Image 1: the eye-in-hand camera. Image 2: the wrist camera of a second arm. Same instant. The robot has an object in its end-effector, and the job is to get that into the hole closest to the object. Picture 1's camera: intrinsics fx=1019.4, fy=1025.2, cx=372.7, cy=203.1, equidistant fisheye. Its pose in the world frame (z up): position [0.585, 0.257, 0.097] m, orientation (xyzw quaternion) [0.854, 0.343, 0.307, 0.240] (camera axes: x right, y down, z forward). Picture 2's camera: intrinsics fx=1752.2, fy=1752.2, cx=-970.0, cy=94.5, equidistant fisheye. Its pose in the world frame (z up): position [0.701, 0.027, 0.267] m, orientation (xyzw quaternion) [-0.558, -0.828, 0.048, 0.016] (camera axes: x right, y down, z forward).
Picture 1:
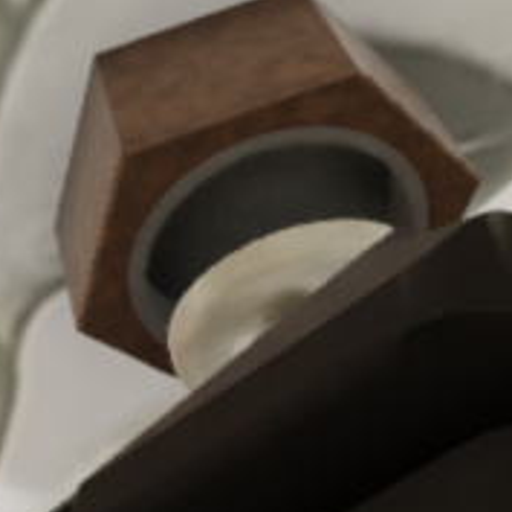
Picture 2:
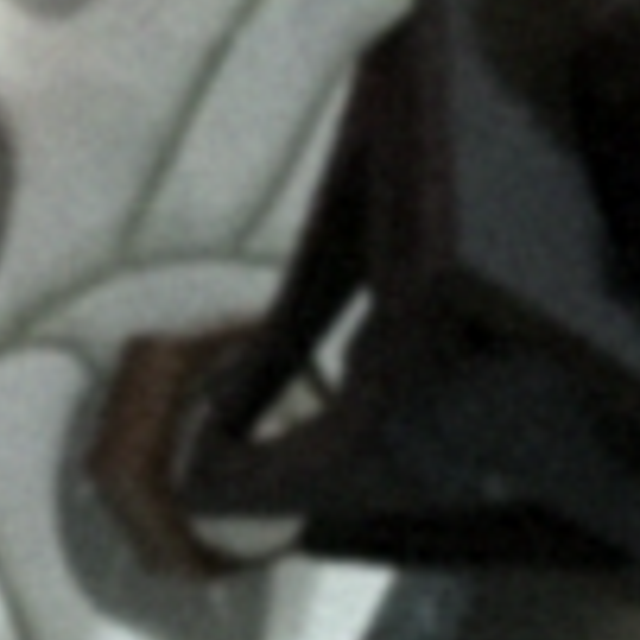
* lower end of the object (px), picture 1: (297, 305)
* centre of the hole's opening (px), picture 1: (283, 257)
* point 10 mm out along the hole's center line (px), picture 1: (312, 320)
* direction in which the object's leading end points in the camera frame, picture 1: [-0.34, -0.73, 0.59]
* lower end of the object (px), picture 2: (251, 462)
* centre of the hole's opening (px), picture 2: (250, 447)
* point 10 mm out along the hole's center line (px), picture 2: (285, 452)
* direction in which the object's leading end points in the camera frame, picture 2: [0.16, 0.04, 0.99]
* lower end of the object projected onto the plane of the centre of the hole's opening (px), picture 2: (237, 460)
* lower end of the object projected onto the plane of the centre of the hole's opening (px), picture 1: (286, 279)
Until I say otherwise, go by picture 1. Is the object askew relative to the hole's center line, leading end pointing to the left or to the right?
right
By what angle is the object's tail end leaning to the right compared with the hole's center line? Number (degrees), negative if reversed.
-3
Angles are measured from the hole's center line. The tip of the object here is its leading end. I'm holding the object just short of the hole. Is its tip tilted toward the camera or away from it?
Toward the camera.
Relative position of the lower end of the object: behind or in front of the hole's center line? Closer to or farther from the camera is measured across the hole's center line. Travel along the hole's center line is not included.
behind
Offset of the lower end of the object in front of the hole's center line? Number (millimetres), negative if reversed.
-3
